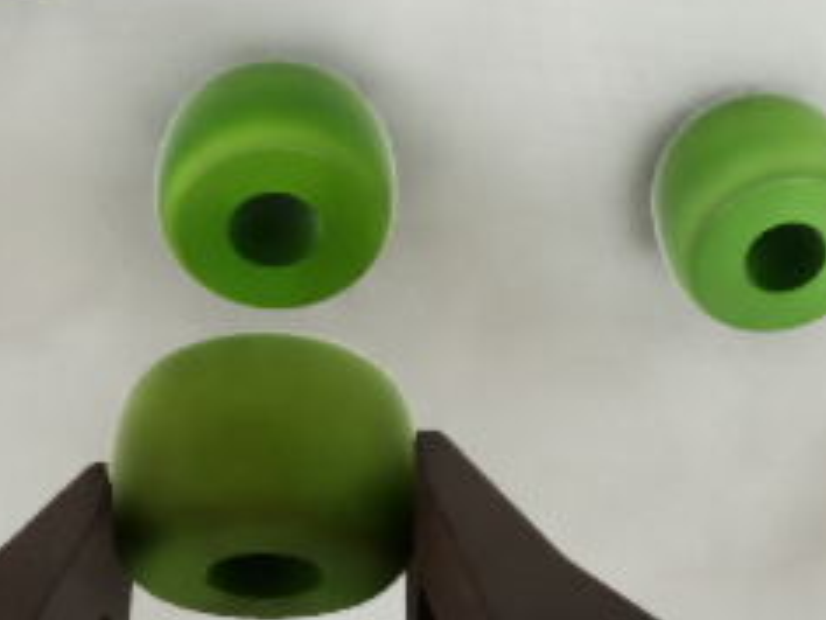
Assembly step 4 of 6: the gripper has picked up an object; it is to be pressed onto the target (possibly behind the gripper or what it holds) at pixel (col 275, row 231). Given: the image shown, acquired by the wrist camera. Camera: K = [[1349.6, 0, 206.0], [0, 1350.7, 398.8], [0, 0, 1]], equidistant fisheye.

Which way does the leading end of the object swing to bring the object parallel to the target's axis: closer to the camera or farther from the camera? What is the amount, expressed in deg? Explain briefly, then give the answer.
If it were straight, the object would be seen about 44° from end-on
It's seen about 61° from end-on
Its rear end leans 61 - 44 = 17° farther from the camera, so its leading end points closer to the camera
Final answer: Farther, 17 deg
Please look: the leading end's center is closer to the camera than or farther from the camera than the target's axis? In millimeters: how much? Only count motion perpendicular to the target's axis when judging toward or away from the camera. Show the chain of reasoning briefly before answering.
Leading end at (265, 394), target at (275, 231)
Gap along the axis ≈ 31.4 mm
Pushed straight on, it lands at (271, 199)
Its miss has a component of 31.3 px closer to the camera
Scale that way ≈ 7.15 px/mm
Offset = 31.3 / 7.15 = 4.4 mm
Final answer: Closer, 4.4 mm
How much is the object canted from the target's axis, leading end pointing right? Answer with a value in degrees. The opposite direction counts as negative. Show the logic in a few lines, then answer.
Leading end at (265, 394)
10 mm back along its center line: (264, 490)
If it were straight, that would be at (263, 471)
The difference has a component of 2.0 px right
At about 11.12 px/mm, that's 2.0 / 11.12 = 0.2 mm
Its rear end leans asin(0.2 / 10) = 1° that way, so its leading end points left
Final answer: -1
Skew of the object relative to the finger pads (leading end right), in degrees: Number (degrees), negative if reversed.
0
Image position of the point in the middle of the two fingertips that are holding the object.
(266, 499)
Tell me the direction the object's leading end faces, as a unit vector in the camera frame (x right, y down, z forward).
[0.03, -0.88, 0.48]
